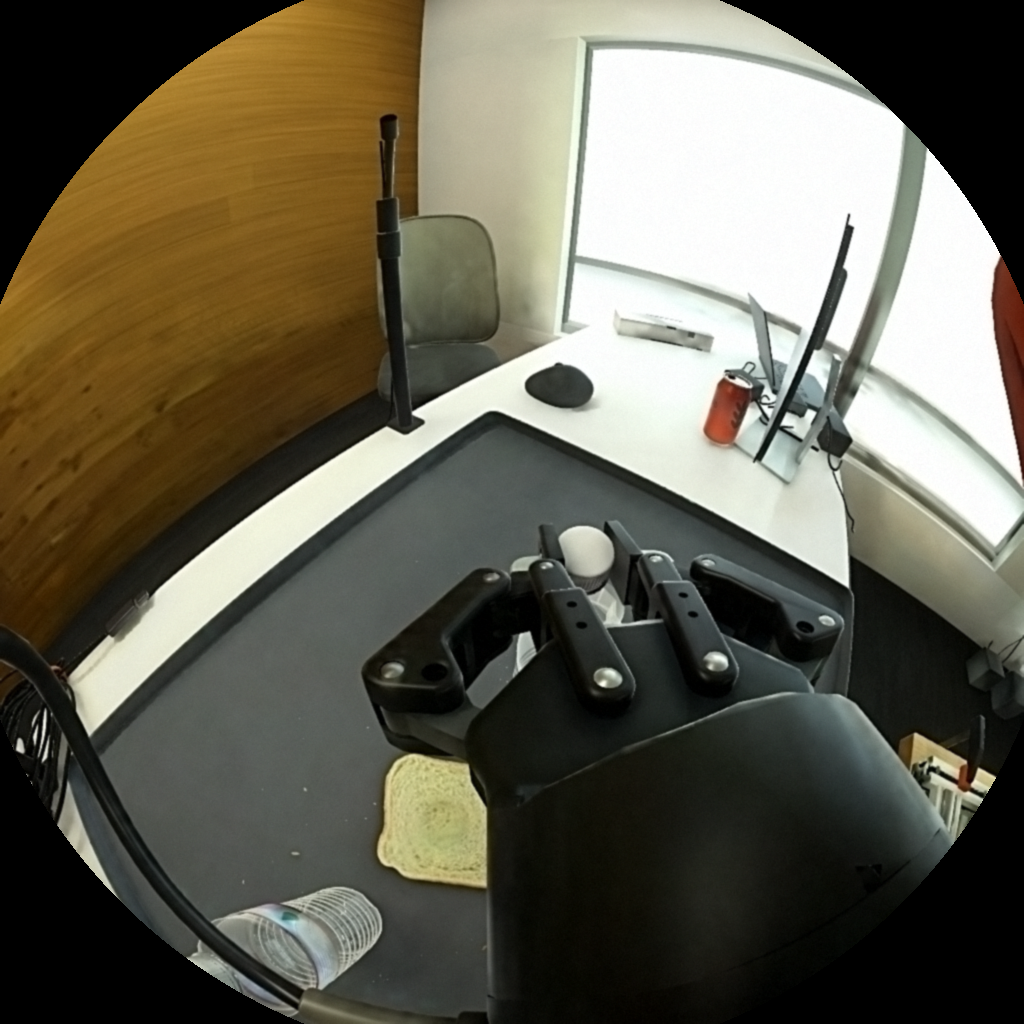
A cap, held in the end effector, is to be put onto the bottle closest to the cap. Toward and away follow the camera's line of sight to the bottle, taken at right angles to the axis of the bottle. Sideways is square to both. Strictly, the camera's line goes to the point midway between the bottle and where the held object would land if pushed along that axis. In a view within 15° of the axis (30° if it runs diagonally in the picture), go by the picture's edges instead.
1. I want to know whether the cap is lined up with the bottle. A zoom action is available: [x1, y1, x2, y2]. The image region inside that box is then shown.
[480, 490, 660, 670]
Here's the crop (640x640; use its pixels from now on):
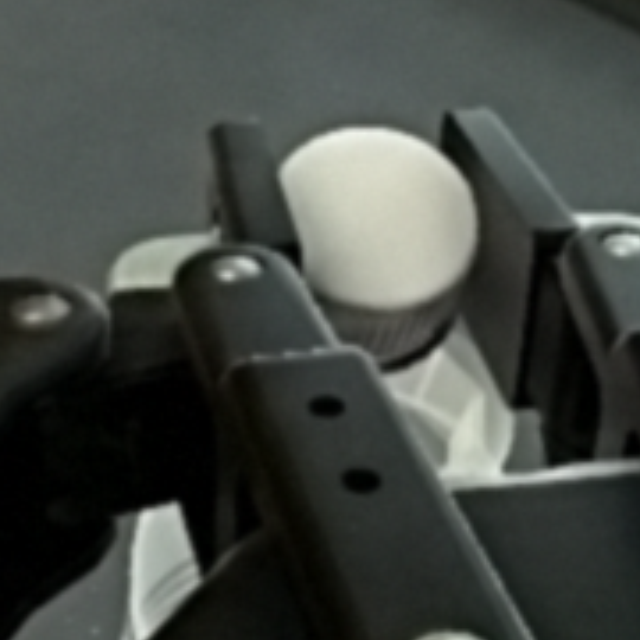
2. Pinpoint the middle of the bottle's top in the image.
[406, 410]
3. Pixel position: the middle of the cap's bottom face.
[355, 280]
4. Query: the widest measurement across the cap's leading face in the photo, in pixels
216
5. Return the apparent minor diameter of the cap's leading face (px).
187
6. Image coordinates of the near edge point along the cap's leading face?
[320, 372]
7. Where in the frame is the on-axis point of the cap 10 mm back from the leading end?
[367, 240]
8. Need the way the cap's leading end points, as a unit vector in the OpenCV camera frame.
[0.01, 0.60, 0.80]
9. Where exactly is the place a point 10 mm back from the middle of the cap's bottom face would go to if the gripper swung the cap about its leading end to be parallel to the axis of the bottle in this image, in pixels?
[370, 232]
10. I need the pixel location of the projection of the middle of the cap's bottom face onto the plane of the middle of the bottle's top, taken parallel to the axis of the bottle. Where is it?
[348, 303]
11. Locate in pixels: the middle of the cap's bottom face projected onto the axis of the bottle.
[414, 389]
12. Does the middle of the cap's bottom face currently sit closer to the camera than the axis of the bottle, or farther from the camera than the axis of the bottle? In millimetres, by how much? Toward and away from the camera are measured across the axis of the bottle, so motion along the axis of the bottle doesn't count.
12.6 mm farther
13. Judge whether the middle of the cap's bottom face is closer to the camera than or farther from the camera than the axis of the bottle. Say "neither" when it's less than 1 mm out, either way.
farther
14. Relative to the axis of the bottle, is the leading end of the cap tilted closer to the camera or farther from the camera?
farther
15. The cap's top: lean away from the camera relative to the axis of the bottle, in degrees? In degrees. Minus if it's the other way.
-8
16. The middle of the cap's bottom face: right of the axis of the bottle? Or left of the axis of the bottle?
left
